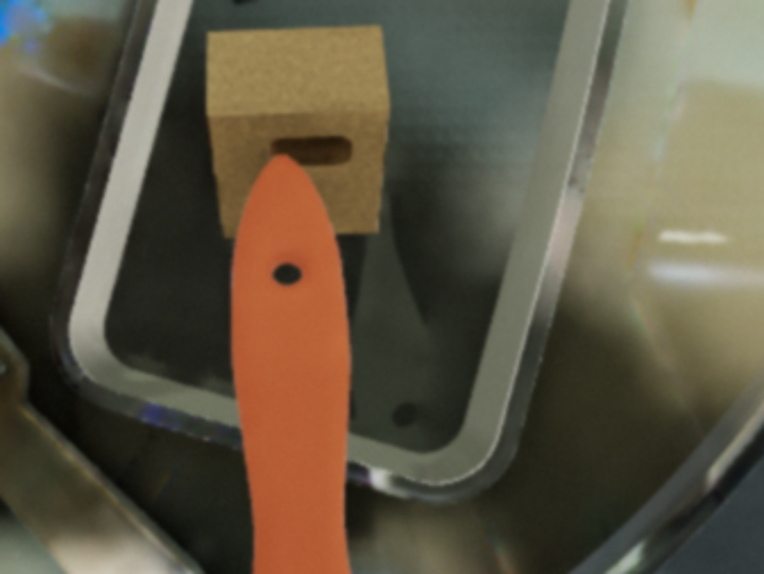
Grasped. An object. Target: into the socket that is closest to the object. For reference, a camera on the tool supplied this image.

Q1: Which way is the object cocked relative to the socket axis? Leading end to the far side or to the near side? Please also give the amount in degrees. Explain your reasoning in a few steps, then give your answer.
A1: If it were straight, the object would be seen about 53° from end-on
It's seen about 63° from end-on
Its tail end leans 63 - 53 = 10° to the far side, so its leading end points to the near side
Final answer: near side, 10 deg
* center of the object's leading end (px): (281, 159)
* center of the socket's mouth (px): (310, 151)
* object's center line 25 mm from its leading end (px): (286, 269)
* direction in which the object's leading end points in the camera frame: [-0.04, -0.93, 0.37]
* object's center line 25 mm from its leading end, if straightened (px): (284, 259)
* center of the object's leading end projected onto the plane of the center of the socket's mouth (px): (281, 153)
